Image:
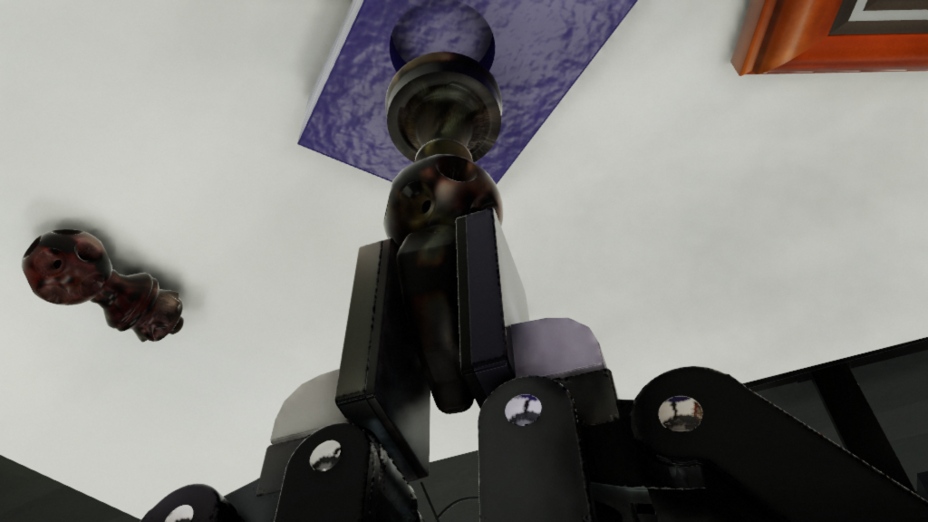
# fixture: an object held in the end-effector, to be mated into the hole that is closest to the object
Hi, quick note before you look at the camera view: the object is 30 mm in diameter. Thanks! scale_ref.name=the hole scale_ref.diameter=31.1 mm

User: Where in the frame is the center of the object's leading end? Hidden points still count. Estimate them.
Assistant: (443, 104)
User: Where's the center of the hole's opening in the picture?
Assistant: (442, 50)
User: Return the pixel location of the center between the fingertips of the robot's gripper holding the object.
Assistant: (446, 272)
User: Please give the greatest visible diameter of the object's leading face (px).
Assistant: 116 px
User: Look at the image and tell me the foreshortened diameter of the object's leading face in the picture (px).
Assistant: 102 px
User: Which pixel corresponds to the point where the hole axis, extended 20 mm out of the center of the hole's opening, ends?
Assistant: (443, 87)
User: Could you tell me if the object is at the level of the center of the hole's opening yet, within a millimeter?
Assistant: No
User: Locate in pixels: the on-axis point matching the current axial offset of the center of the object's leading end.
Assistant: (443, 110)
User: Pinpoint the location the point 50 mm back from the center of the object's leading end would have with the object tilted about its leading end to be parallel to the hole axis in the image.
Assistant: (446, 238)
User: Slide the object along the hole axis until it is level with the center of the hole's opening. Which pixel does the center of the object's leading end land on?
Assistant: (442, 44)
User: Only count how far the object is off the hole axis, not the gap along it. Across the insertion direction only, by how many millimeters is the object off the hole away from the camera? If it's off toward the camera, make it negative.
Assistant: -2.0 mm
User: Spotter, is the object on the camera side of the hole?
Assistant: Yes
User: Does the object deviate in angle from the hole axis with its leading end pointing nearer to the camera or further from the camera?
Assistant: Further
